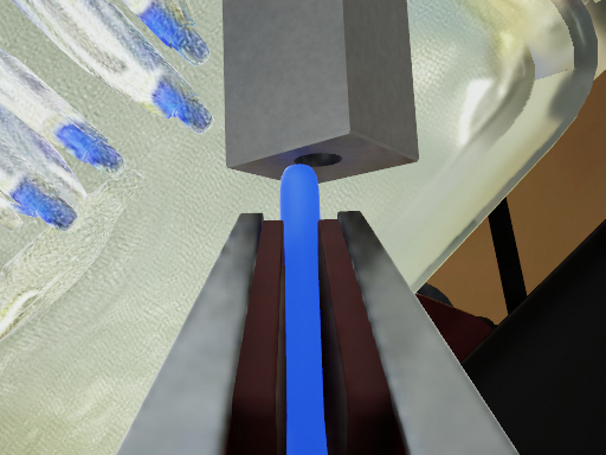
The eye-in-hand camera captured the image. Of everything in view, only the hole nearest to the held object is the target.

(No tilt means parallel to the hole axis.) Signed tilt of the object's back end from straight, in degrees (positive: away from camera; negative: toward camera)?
-15°
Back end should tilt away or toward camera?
away
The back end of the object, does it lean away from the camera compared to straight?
No
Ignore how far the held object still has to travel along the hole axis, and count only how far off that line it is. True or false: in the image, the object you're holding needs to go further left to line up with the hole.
False
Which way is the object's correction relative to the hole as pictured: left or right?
Right
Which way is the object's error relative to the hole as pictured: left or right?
Left
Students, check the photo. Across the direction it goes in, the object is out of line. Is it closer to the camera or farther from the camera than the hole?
Closer
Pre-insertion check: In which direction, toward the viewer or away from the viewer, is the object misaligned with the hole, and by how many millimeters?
Toward the viewer, 3.6 mm
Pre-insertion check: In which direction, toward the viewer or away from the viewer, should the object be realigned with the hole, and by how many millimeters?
Away from the viewer, 3.6 mm
